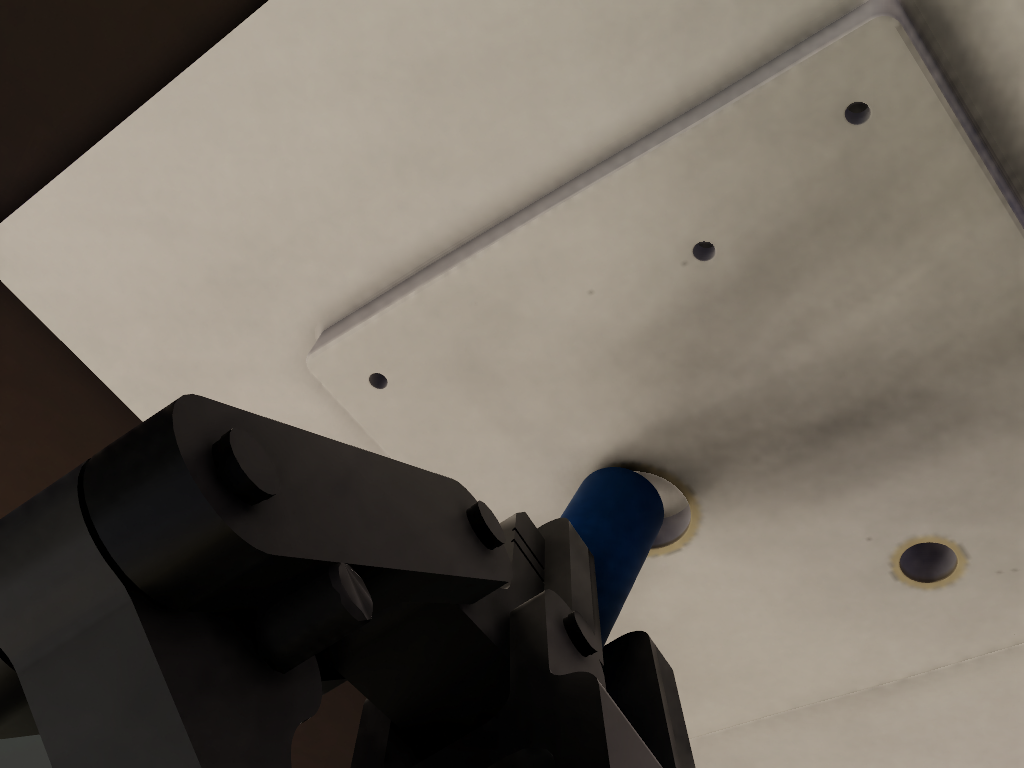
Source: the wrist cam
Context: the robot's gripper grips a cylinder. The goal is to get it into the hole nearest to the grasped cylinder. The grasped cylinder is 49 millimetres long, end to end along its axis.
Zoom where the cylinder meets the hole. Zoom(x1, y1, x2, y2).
zoom(530, 350, 770, 590)
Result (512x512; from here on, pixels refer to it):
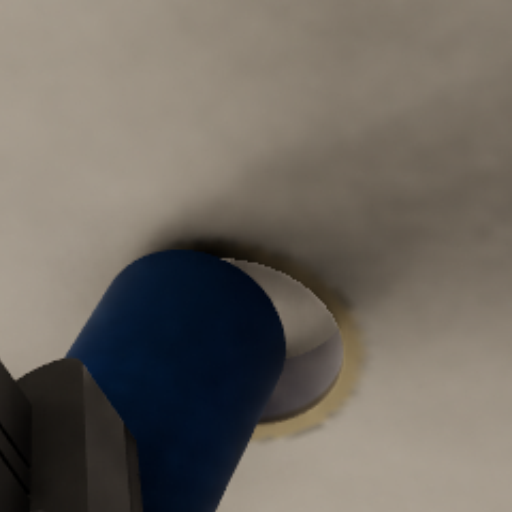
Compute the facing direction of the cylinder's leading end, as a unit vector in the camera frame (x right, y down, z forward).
[0.35, -0.42, 0.84]
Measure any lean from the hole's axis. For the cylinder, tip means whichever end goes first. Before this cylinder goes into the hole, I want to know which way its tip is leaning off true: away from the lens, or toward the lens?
Away from the lens
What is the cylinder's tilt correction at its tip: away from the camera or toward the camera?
The tip needs 8° toward the camera.
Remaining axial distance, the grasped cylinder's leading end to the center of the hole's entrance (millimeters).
3 mm
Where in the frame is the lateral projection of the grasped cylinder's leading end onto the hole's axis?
(228, 367)
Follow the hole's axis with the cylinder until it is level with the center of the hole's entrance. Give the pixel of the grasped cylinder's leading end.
(198, 310)
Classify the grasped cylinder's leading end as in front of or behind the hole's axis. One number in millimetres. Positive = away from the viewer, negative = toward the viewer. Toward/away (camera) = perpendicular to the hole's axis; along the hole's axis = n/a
-3
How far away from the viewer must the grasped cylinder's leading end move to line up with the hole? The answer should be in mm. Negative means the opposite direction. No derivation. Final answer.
3
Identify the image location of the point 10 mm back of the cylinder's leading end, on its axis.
(158, 397)
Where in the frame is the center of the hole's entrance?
(232, 345)
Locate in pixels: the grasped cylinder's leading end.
(193, 332)
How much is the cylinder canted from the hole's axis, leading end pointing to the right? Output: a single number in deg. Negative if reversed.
9
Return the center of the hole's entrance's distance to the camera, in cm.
21.3 cm
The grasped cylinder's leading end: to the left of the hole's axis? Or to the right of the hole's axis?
left
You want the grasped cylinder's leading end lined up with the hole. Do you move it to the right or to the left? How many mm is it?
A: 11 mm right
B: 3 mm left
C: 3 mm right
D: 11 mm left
C
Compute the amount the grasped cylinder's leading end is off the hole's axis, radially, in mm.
4
